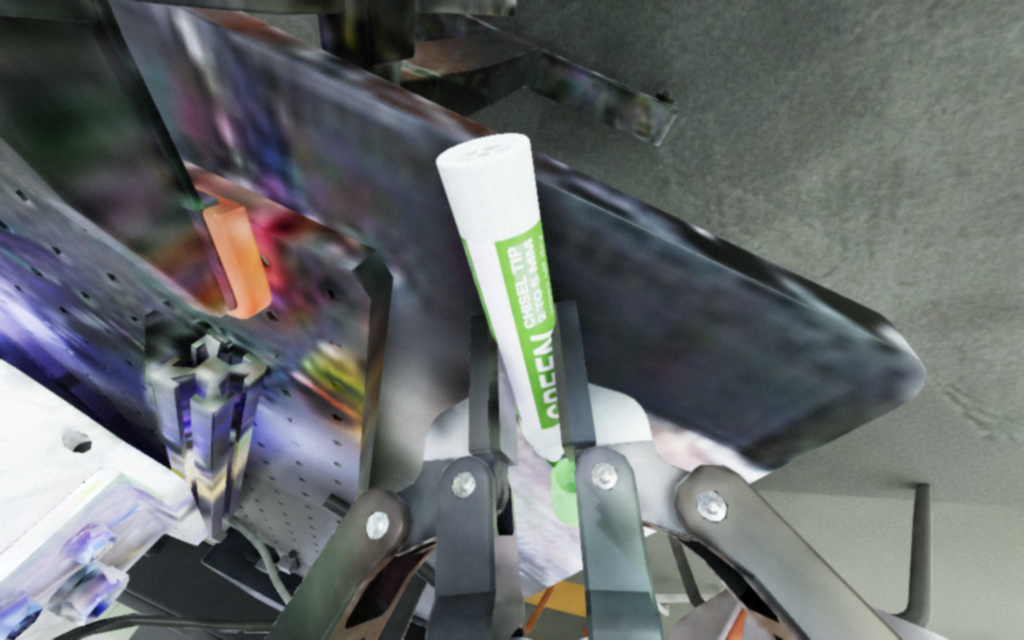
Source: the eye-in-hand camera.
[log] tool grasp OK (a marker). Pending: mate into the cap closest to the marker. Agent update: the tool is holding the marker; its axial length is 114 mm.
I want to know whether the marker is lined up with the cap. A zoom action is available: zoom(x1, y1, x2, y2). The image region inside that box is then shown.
zoom(500, 400, 610, 510)
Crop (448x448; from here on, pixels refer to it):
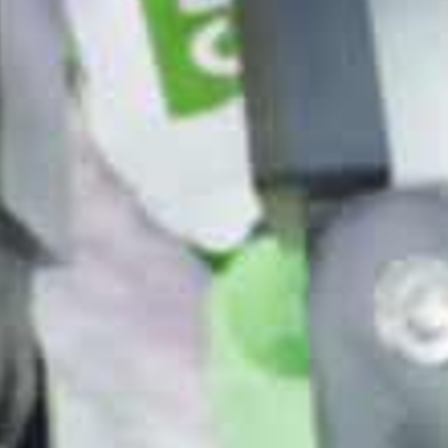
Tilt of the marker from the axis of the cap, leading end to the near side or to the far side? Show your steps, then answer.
If it were straight, the marker would be seen about 32° from end-on
It's seen about 30° from end-on
Its rear end leans 32 - 30 = 2° to the near side, so its leading end points to the far side
=> Far side
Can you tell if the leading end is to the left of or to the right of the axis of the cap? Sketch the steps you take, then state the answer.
Leading end at [219, 251], cap at [294, 311]
Gap along the axis ≈ 10.0 mm
Pushed straight in, it lands at [224, 309]
Its miss has a component of 69.8 px left
Scale that way ≈ 10.34 px/mm
Offset = 69.8 / 10.34 = 6.8 mm
=> Left
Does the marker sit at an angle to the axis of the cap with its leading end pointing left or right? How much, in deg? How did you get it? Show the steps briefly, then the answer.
Leading end at [219, 251]
30 mm back along its center line: [173, 57]
If it were straight, that would be at [200, 46]
The difference has a component of 28.1 px left
At about 12.28 px/mm, that's 28.1 / 12.28 = 2.3 mm
Its rear end leans asin(2.3 / 30) = 4° that way, so its leading end points right
=> Right, 4°
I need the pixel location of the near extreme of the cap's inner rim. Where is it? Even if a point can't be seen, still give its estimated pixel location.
[300, 379]
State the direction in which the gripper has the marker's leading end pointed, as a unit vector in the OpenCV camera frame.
[0.20, 0.76, 0.61]
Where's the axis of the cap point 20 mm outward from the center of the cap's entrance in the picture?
[290, 190]
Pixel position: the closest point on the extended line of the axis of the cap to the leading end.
[292, 253]
